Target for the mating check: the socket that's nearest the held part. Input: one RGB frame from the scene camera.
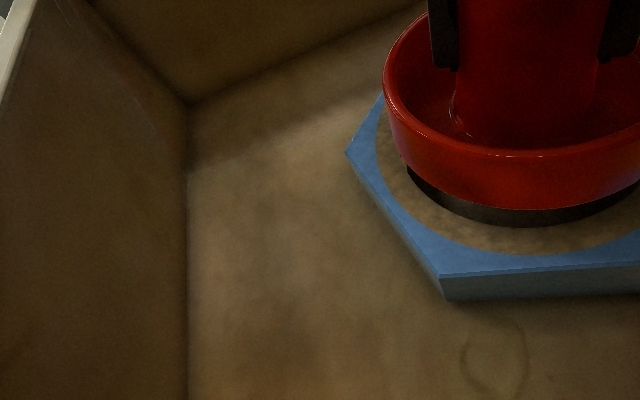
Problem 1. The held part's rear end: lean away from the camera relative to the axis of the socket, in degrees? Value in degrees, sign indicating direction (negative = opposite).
7.0

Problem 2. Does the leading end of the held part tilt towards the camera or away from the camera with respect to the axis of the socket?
Towards

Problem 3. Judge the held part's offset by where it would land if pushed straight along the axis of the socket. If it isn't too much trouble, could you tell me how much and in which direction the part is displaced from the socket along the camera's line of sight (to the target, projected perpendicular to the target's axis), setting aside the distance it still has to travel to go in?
3.3 mm toward the camera
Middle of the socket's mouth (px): (516, 119)
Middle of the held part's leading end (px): (518, 107)
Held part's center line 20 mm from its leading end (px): (524, 49)
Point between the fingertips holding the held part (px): (525, 42)
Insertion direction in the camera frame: [0.35, 0.47, 0.81]
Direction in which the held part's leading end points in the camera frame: [0.30, 0.58, 0.76]
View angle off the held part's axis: 46.8 degrees
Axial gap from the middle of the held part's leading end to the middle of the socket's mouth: 9.6 mm
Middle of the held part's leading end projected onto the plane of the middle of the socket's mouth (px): (517, 128)
